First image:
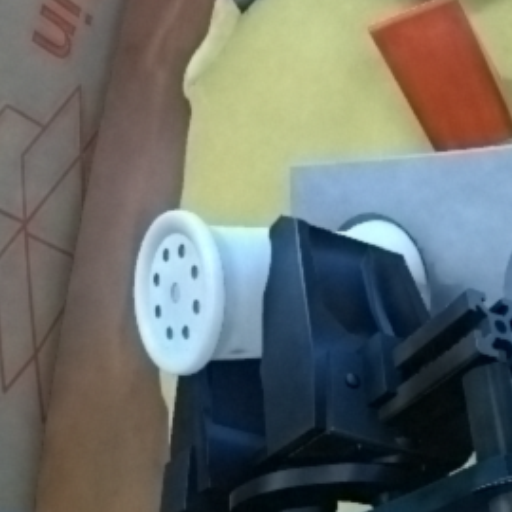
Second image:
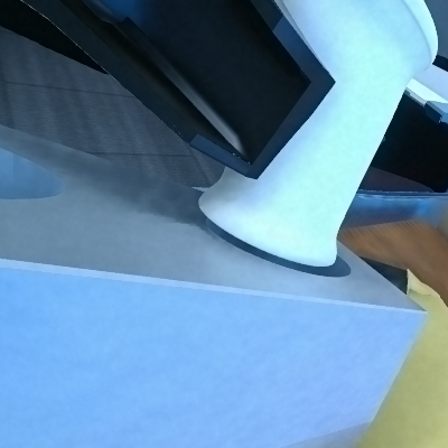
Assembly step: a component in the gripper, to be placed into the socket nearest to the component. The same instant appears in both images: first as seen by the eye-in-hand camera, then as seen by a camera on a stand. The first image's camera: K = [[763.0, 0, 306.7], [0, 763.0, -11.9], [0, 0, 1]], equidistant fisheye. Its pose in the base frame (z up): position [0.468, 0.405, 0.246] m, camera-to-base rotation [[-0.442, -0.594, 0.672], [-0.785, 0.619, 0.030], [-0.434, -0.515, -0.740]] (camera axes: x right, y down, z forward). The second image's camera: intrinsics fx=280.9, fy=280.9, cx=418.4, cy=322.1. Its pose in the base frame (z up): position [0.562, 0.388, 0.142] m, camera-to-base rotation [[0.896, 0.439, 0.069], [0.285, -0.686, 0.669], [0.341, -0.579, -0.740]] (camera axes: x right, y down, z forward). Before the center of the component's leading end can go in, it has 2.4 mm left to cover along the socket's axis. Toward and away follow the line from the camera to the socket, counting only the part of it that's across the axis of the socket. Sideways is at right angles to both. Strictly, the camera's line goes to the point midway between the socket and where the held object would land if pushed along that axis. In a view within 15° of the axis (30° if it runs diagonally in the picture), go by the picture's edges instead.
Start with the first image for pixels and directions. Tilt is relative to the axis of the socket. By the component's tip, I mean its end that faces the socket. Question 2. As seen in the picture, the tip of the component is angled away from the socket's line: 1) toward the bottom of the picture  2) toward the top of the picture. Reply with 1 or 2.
1
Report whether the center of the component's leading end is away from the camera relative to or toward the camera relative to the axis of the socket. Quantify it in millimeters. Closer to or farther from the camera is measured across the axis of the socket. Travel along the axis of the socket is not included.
Toward, 4 mm
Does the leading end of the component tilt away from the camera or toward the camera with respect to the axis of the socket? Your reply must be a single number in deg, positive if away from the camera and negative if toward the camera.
-2
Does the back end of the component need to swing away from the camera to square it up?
No
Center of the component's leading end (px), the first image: (376, 288)
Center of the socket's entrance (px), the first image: (372, 287)
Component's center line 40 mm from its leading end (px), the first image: (214, 293)
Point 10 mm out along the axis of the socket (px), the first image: (338, 292)
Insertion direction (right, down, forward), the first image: [0.76, 0.14, 0.63]
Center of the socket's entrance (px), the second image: (287, 245)
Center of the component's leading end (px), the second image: (275, 232)
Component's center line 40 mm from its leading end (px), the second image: (347, 48)
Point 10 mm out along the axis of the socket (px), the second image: (299, 207)
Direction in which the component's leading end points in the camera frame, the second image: [-0.52, 0.79, 0.32]
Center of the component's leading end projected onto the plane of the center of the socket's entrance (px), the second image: (272, 242)
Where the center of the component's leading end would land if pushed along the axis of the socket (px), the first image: (384, 287)
